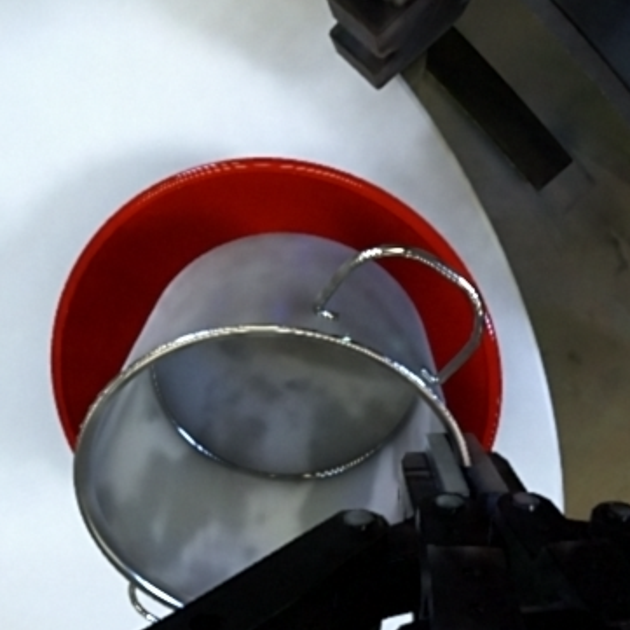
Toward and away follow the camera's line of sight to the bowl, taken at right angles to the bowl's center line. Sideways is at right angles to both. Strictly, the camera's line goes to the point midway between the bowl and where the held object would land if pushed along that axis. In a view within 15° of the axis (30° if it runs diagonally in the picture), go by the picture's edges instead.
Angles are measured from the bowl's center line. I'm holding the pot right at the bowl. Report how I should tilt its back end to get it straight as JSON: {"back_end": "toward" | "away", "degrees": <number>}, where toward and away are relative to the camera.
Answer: {"back_end": "toward", "degrees": 6}
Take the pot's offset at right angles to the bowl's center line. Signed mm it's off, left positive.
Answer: -2.1 mm
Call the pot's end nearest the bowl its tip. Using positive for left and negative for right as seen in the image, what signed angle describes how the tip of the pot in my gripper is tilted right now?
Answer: 9°
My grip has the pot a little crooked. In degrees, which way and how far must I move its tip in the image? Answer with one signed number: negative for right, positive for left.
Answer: -9°
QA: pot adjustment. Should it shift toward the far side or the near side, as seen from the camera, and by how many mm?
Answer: Far side, 18.4 mm
